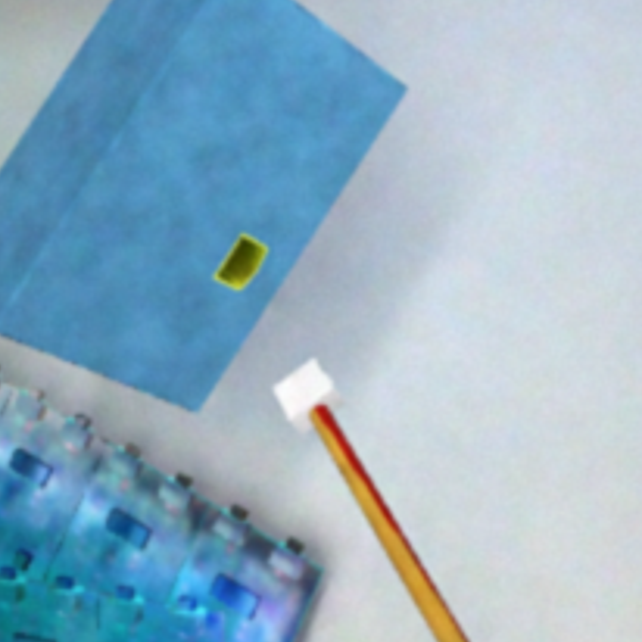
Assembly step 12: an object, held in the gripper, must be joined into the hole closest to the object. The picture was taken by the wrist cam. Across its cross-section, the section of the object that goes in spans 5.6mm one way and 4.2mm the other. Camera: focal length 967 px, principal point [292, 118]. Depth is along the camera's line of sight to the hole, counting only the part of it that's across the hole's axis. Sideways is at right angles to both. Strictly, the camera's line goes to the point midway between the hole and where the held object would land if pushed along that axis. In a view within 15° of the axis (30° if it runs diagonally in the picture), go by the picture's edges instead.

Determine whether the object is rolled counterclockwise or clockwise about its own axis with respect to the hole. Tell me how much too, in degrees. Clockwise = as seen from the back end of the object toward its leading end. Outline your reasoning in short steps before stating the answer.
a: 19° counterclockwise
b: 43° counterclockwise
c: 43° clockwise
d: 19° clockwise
Across its leading end, its midline runs from [279, 395] to [320, 365]
Matched to the hole, that would run from [284, 399] to [315, 361]
So it's rolled about 19° clockwise
Answer: d

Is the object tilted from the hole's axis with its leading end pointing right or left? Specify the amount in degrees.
Right, 9°

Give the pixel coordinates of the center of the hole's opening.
[242, 263]

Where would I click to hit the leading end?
[300, 380]

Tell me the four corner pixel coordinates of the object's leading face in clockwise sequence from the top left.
[271, 386], [313, 355], [327, 374], [287, 404]

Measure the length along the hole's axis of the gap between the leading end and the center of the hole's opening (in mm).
28.1 mm

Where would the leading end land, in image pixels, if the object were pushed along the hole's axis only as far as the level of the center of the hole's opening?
[200, 273]

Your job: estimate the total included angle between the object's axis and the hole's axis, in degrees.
9°
